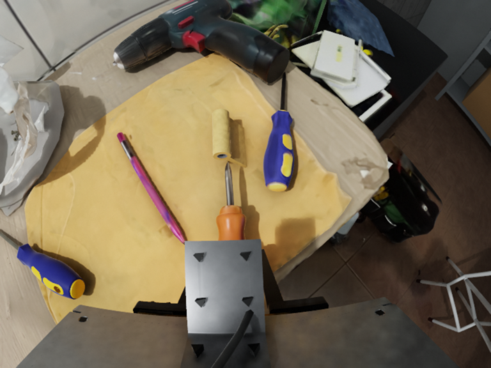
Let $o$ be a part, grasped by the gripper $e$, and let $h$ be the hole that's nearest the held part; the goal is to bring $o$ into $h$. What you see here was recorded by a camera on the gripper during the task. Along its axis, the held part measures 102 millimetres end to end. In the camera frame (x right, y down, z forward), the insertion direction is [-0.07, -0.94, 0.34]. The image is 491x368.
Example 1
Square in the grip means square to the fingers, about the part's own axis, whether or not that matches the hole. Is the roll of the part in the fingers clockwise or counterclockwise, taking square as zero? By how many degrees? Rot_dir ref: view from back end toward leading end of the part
Hard to tell from this view: probably between 7 deg clockwise and 59 deg counterclockwise. A closer look or another angle would help.
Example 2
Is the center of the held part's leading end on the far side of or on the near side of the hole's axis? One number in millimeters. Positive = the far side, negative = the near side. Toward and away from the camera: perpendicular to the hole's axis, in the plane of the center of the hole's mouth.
0.2
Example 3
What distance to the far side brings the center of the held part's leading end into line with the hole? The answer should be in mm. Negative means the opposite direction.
-0.2
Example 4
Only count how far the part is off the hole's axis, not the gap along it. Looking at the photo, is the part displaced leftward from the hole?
No
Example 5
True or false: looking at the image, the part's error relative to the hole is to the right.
True
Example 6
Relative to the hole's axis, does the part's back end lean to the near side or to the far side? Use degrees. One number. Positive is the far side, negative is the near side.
0
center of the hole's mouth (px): [222, 156]
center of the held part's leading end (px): [227, 162]
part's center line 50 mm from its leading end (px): [230, 220]
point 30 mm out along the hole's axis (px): [223, 189]
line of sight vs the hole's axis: 63 deg
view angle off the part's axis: 64 deg
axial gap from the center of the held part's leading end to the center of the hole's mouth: 5.9 mm
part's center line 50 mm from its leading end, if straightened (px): [230, 220]
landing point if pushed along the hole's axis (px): [227, 156]
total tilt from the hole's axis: 1 deg
